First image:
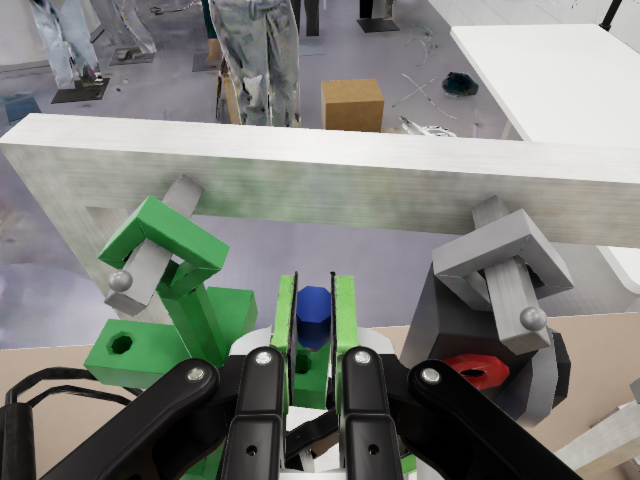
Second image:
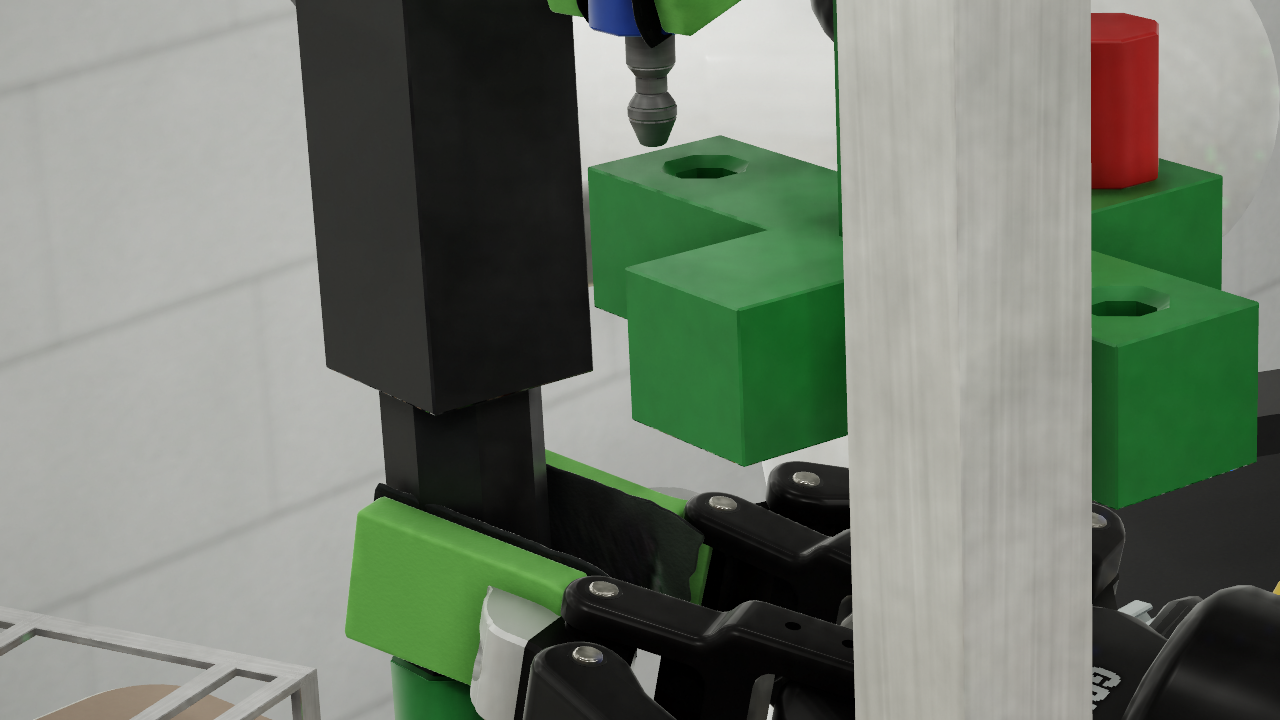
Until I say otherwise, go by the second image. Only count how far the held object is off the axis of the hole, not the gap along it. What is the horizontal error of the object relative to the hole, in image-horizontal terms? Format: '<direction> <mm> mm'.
left 7 mm

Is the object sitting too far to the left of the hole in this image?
Yes

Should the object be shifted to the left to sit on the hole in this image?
No

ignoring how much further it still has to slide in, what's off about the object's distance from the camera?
it's too far

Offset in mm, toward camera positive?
-1 mm

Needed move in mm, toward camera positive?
1 mm

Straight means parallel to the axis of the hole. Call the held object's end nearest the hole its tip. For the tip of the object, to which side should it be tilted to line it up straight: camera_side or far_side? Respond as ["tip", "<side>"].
["tip", "far_side"]
